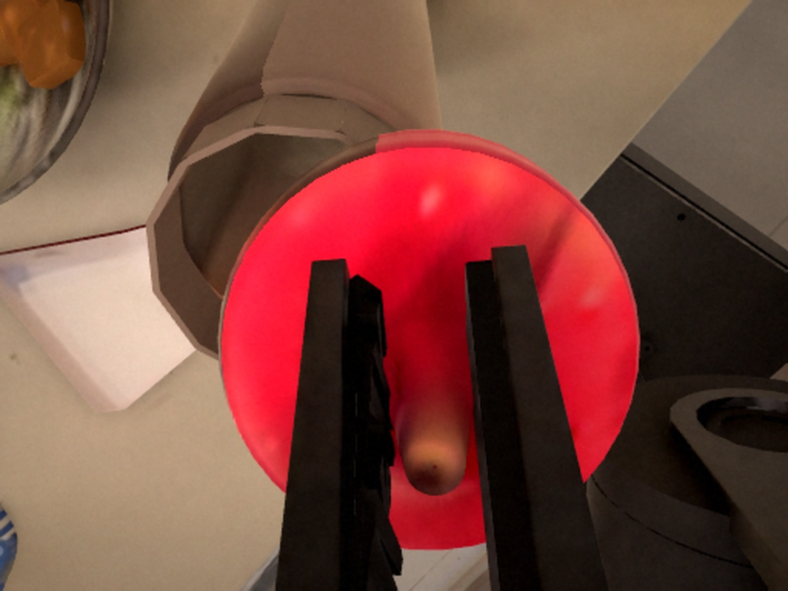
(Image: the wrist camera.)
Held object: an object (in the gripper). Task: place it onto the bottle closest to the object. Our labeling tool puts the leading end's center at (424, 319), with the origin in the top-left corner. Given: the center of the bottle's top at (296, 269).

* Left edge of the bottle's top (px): (145, 251)
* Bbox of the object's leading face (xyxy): [240, 129, 612, 494]
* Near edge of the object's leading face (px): (454, 130)
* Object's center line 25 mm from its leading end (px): (425, 358)
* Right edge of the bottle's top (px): (443, 286)
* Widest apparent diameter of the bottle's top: 302 px
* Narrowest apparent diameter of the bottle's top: 258 px
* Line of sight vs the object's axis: 11.8°
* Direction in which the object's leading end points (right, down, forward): [0.03, -0.17, 0.98]
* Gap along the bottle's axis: 16.2 mm
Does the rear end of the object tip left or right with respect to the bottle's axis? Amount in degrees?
3.6° left
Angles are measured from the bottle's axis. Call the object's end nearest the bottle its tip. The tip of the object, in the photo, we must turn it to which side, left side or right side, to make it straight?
left
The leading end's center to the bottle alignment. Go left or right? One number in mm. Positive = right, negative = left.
-22.9
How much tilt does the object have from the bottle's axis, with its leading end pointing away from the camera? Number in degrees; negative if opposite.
20.7
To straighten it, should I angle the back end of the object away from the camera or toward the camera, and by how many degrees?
Away from the camera, 20.7 degrees
